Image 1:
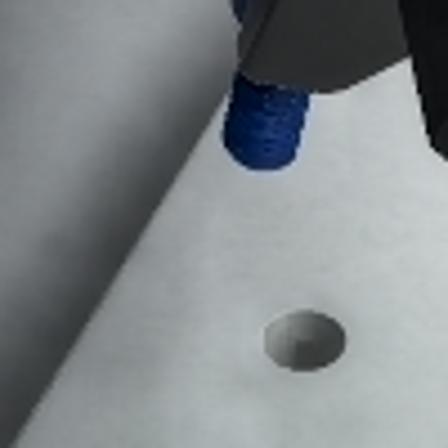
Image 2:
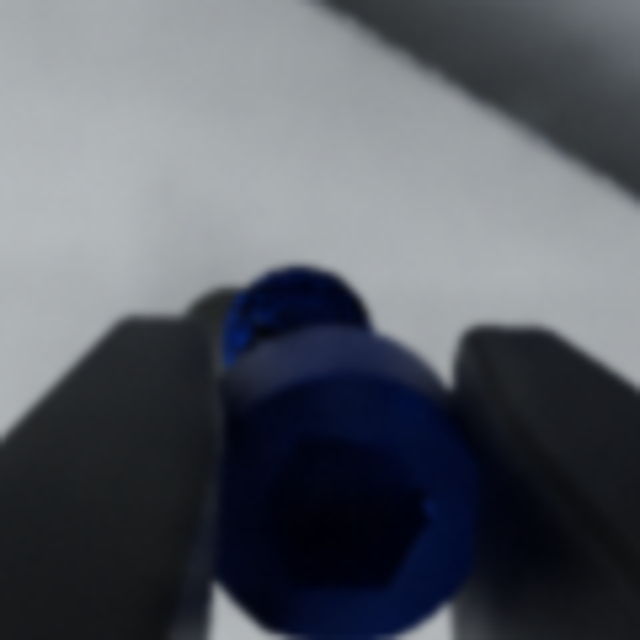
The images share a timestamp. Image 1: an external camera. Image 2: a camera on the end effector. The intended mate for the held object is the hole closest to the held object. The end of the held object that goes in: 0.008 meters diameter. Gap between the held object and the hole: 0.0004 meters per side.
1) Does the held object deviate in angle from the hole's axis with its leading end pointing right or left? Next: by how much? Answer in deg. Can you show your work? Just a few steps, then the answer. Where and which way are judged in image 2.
Leading end at [296, 335]
20 mm back along its center line: [327, 453]
If it were straight, that would be at [365, 393]
The difference has a component of 36.9 px left
At about 21.6 px/mm, that's 36.9 / 21.6 = 1.7 mm
Its tail end leans asin(1.7 / 20) = 5° that way, so its leading end points right
Answer: 5 degrees right
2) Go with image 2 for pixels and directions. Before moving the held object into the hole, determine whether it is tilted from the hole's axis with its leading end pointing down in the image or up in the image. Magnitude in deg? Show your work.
Leading end at [296, 335]
20 mm back along its center line: [327, 453]
If it were straight, that would be at [365, 393]
The difference has a component of 60.1 px down in the image
At about 21.61 px/mm, that's 60.1 / 21.61 = 2.8 mm
Its tail end leans asin(2.8 / 20) = 8° that way, so its leading end points up in the image
Answer: 8 degrees up
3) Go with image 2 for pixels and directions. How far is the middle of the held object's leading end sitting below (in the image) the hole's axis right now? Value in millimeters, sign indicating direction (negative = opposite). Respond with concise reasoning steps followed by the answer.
Leading end at [296, 335], hole at [239, 352]
Gap along the axis ≈ 31.6 mm
Pushed straight in, it lands at [221, 272]
Its miss has a component of 79.8 px up in the image
Scale that way ≈ 14.73 px/mm
Offset = 79.8 / 14.73 = 5.4 mm
Answer: -5.4
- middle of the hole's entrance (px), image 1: [303, 339]
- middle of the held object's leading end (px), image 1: [258, 143]
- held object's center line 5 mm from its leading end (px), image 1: [266, 111]
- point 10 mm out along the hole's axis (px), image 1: [305, 275]
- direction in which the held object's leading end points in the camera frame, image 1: [-0.27, 0.66, 0.70]
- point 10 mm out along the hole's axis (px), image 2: [260, 374]
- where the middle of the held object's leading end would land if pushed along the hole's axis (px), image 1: [256, 353]
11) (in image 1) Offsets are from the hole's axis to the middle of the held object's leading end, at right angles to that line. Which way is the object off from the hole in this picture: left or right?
left
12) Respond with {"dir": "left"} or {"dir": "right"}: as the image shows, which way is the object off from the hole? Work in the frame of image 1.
{"dir": "left"}
